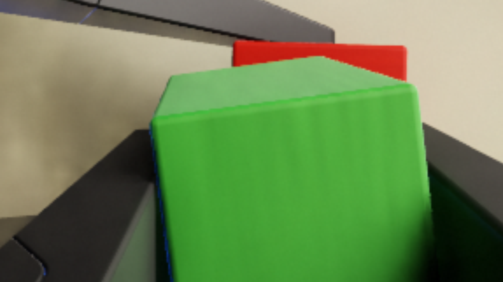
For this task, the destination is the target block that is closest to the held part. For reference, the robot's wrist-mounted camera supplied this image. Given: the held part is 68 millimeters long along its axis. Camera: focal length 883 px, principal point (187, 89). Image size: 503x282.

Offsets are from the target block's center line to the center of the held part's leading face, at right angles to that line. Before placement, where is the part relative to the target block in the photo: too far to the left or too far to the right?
It's too far to the left.
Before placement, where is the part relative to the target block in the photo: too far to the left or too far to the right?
It's too far to the left.
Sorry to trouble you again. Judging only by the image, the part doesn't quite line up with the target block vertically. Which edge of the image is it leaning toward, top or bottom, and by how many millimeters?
Bottom, 2 mm
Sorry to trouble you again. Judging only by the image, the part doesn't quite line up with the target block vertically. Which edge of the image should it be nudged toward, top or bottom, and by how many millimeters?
Top, 2 mm
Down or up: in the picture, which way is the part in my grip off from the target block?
down
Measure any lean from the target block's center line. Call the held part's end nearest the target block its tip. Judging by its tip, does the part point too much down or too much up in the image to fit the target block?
up
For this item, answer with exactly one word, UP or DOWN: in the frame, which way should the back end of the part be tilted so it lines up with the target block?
UP
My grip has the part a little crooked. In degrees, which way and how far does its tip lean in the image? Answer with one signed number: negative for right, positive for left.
6°
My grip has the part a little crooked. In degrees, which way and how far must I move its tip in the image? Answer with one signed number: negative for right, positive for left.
-6°
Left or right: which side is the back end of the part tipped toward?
Right
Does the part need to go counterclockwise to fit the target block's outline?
No
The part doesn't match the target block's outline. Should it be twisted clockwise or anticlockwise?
clockwise
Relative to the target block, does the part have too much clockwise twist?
No.
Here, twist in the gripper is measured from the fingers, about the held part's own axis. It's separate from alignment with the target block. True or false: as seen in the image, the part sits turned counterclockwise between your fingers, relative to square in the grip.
True
